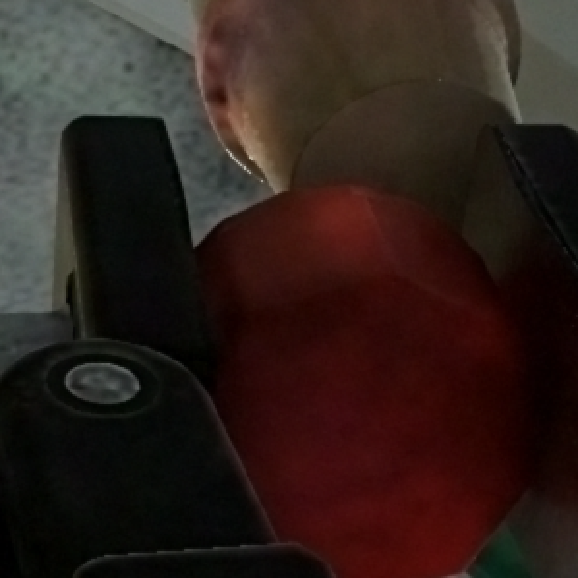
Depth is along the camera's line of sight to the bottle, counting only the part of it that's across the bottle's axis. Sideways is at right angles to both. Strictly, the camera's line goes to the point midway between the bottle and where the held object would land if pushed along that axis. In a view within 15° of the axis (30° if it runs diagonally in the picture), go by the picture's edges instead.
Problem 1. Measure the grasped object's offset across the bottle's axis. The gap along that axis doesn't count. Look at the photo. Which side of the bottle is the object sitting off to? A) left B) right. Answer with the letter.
A
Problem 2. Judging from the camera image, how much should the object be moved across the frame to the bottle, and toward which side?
10 mm toward the right
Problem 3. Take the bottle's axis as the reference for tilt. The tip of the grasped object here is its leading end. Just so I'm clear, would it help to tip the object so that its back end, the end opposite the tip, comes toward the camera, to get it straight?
No
